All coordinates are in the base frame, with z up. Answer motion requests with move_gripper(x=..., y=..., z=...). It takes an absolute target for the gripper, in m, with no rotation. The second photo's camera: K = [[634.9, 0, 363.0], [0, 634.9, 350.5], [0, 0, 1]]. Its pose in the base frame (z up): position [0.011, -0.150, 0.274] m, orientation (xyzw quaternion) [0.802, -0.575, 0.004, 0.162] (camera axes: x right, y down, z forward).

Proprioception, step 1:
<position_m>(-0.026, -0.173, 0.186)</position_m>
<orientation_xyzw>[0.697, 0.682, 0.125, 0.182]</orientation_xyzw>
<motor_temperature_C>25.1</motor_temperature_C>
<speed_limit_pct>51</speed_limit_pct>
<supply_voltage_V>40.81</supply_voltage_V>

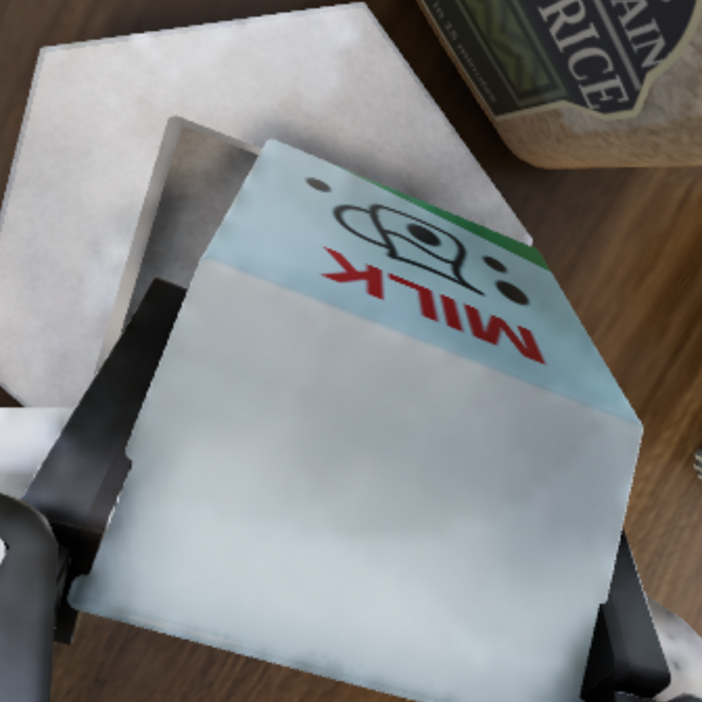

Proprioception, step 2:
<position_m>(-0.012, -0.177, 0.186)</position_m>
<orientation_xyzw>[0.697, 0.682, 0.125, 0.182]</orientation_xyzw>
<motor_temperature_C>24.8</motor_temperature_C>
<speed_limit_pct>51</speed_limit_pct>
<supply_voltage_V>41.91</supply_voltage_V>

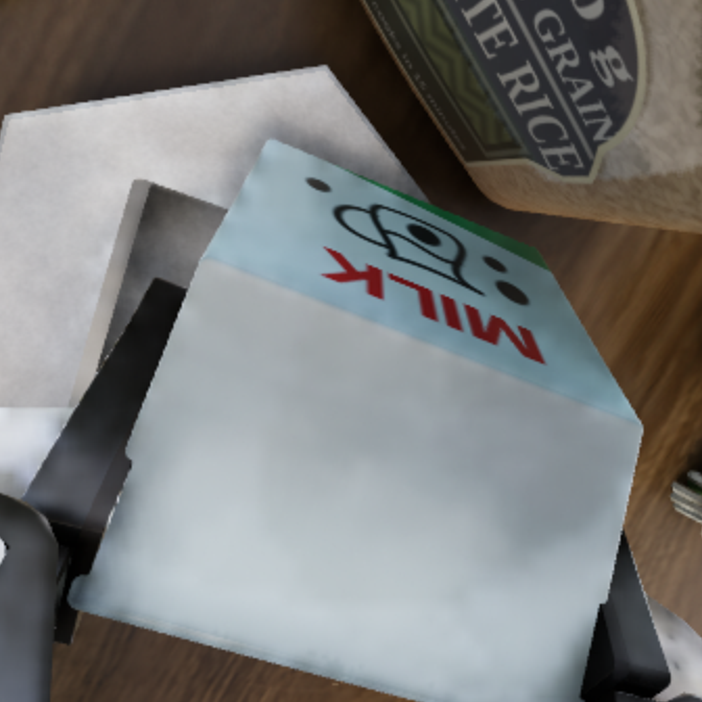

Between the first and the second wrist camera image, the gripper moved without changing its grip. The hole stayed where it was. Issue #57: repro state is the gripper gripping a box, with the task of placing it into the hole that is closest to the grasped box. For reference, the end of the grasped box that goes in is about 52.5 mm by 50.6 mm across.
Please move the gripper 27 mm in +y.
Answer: move_gripper(x=-0.012, y=-0.150, z=0.186)
